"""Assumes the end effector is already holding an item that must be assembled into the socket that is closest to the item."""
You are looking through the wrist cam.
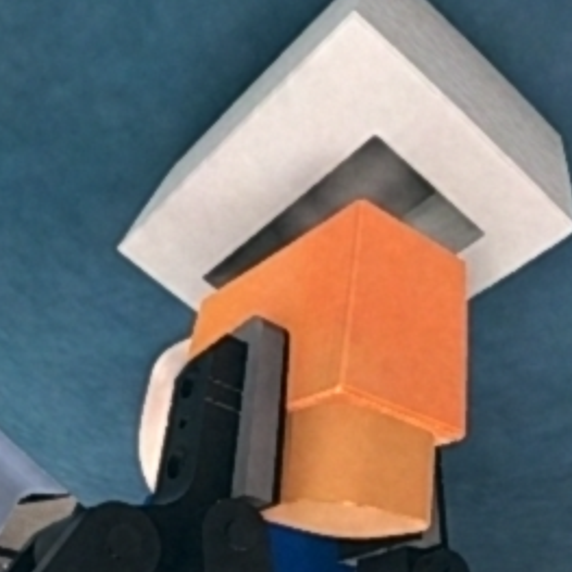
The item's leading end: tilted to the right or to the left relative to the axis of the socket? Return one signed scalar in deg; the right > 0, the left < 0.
-7

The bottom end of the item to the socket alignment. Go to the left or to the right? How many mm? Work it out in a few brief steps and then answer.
Leading end at [322, 285], socket at [332, 260]
Gap along the axis ≈ 9.7 mm
Pushed straight in, it lands at [330, 258]
Its miss has a component of 2.3 px to the left
Scale that way ≈ 4.11 px/mm
Offset = 2.3 / 4.11 = 0.6 mm
Final answer: 0.6 mm right

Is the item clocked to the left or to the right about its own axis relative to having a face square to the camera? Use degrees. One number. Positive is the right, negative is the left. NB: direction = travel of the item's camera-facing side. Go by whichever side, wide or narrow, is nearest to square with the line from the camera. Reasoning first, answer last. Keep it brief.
Across its leading end, its midline runs from [269, 257] to [371, 310]
Square to the camera, that would run from [257, 276] to [387, 294]
So it's rolled about 35° to the right
Final answer: 35

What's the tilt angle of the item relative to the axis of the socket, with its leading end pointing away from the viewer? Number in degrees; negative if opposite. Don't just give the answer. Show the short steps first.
If it were straight, the item would be seen about 45° from end-on
It's seen about 59° from end-on
Its rear end leans 59 - 45 = 14° away from the viewer, so its leading end points toward the viewer
Final answer: -14
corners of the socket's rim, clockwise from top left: [201, 277], [375, 133], [486, 234], [299, 352]
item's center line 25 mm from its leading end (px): [308, 383]
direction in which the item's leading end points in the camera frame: [0.14, -0.69, 0.71]
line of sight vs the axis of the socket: 43°
